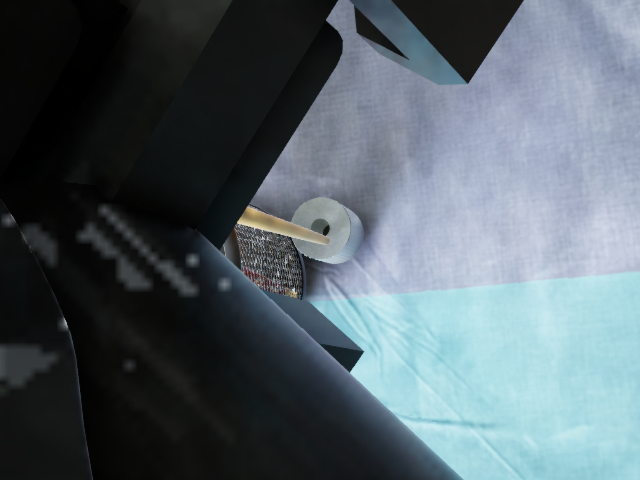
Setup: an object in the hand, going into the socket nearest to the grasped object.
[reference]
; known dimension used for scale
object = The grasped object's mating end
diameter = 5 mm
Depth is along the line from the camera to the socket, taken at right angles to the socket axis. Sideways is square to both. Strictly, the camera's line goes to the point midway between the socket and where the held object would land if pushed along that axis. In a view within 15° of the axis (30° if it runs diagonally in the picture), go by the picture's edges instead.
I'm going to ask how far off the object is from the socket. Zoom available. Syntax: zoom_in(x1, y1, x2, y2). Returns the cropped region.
zoom_in(290, 180, 390, 280)
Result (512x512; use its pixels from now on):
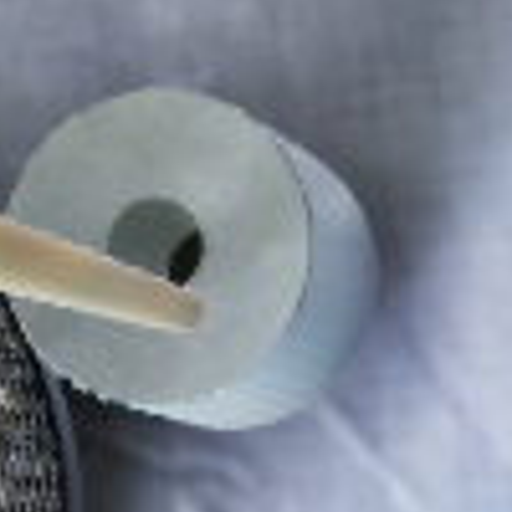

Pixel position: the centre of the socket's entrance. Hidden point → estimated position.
(154, 246)

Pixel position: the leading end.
(187, 312)

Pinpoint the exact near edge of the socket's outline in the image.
(199, 265)

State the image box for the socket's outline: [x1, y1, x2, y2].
[107, 197, 203, 296]

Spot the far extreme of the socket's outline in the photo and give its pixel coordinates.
(110, 228)

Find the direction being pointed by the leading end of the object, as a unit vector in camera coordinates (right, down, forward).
[0.43, 0.13, 0.89]

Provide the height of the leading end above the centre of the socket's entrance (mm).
4.9 mm

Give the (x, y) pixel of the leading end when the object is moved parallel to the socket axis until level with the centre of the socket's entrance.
(201, 317)

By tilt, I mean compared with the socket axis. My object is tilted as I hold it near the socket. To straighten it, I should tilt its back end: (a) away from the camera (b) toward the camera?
b

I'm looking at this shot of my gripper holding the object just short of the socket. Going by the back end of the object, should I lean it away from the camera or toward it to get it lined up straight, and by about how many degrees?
Toward the camera, 11°

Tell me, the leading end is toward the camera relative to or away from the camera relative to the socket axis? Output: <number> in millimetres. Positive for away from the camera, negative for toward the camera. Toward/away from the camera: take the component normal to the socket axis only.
-6.4

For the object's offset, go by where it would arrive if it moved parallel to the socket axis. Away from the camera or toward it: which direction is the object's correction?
Away from the camera.

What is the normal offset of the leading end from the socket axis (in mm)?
7.7 mm
